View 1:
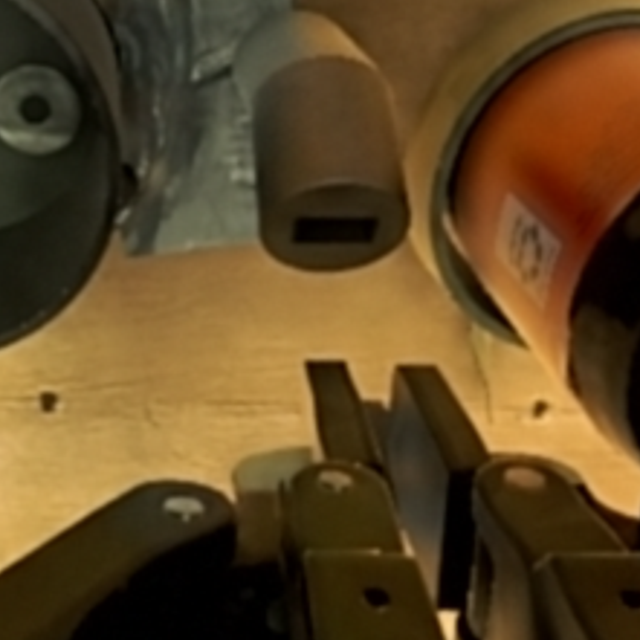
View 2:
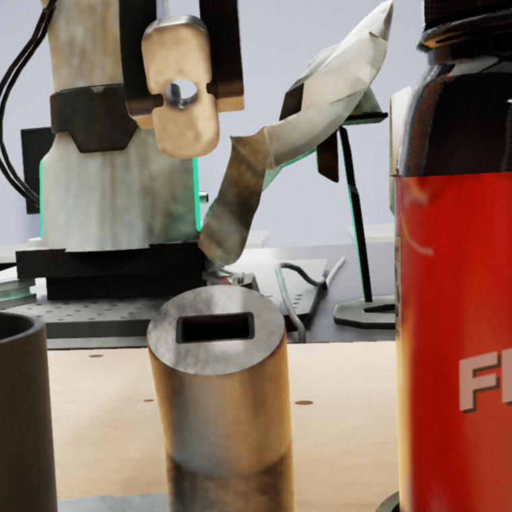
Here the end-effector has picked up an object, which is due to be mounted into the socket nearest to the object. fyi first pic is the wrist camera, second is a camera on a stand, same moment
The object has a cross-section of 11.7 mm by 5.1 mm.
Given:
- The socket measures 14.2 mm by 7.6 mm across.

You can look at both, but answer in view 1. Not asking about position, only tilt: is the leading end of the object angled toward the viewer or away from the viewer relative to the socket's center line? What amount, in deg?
6° away
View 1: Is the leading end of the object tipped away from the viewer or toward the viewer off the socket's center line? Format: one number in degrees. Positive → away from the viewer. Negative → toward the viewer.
6
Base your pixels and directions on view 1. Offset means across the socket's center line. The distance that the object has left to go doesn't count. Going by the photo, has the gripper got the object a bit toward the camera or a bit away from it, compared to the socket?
A bit toward the camera, 4 mm.
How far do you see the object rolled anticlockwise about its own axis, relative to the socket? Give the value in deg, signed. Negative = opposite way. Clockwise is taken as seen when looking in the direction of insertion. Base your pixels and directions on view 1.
-1
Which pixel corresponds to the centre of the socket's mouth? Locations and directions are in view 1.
(334, 230)
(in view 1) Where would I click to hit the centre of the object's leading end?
(354, 405)
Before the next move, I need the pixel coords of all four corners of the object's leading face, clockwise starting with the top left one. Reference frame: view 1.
(327, 396), (386, 398), (380, 414), (322, 413)
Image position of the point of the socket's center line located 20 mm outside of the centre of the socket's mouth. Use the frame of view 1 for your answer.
(344, 319)
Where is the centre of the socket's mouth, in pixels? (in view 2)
(214, 327)
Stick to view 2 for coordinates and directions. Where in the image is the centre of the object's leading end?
(191, 153)
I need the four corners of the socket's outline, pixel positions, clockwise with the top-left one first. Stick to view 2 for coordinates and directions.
(181, 318), (248, 313), (249, 337), (180, 342)
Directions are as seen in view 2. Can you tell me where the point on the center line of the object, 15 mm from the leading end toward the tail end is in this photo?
(180, 77)
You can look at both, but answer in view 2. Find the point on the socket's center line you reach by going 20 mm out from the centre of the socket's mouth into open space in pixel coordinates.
(205, 251)
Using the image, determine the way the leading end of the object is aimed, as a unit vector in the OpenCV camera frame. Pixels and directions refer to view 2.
[0.19, 0.82, 0.54]
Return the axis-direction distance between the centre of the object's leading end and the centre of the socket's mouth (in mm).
40
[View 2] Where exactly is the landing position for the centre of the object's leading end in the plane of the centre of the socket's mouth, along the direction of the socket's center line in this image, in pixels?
(210, 314)
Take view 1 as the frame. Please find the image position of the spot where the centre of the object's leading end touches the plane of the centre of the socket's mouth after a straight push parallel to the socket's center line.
(333, 216)
